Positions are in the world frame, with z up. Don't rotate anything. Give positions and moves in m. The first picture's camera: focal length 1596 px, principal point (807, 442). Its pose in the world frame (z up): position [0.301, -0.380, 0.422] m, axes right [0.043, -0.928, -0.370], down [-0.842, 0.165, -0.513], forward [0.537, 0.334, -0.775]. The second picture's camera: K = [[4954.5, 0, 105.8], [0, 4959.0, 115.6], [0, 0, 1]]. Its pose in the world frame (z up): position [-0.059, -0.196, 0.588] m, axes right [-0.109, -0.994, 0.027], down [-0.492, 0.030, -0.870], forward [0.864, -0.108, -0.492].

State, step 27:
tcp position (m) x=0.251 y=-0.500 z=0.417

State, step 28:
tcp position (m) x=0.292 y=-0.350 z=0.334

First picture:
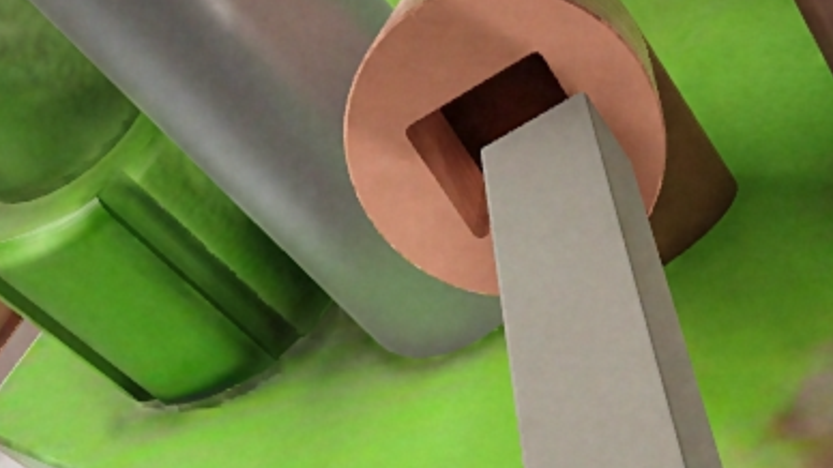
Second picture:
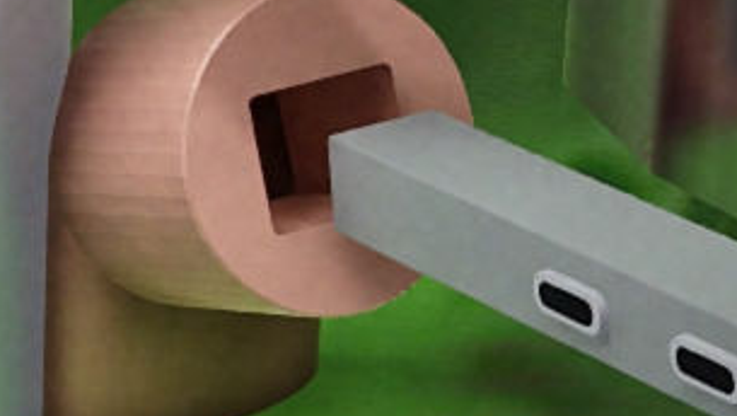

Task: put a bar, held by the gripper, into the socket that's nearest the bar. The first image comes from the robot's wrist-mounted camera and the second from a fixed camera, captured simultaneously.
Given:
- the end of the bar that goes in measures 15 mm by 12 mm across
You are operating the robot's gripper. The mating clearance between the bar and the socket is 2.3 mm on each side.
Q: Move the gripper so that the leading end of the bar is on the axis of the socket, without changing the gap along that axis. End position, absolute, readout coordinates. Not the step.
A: x=0.291 y=-0.345 z=0.337

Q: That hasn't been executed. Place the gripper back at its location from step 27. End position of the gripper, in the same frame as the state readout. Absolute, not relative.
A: x=0.251 y=-0.500 z=0.417
